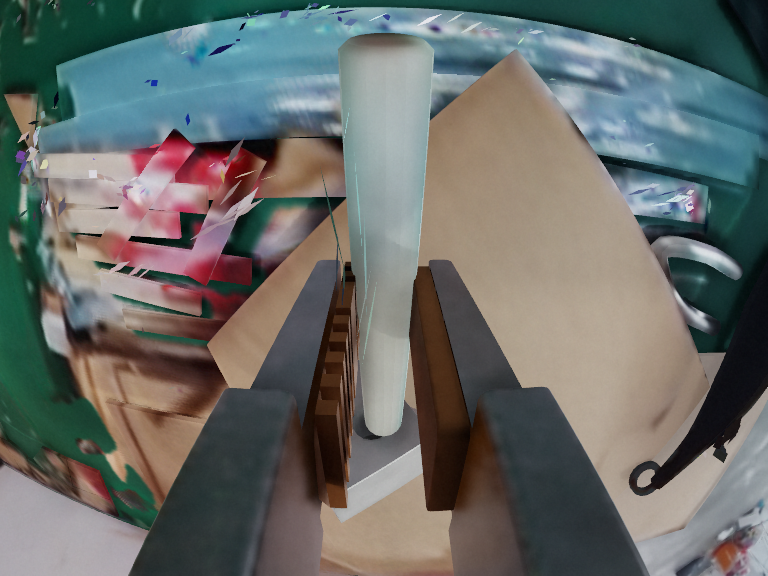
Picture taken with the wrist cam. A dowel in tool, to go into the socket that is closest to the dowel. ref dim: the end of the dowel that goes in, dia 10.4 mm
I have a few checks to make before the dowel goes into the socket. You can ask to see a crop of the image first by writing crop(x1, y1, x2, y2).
crop(320, 360, 450, 490)
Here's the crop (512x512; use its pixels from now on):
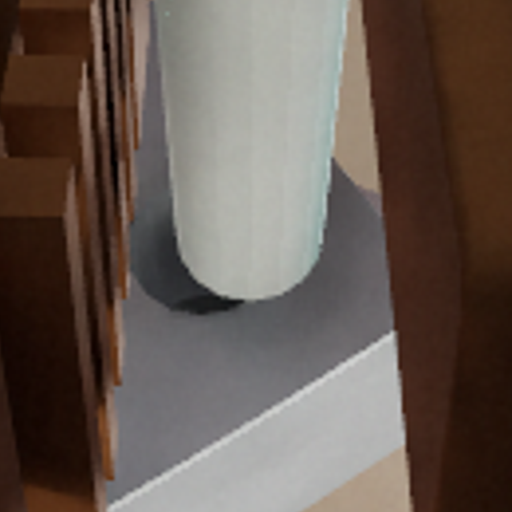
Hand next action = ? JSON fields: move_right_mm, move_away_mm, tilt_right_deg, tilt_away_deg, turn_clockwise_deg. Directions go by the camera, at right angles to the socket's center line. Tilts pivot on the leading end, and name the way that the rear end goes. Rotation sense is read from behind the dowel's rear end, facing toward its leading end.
{"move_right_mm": -3.5, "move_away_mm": 0.6, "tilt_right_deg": 0, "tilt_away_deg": 3, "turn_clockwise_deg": 0}
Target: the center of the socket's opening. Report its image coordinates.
x=202, y=246
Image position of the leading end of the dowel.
x=249, y=238
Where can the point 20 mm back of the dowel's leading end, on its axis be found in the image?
x=250, y=115
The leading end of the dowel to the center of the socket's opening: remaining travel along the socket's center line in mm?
2.2 mm
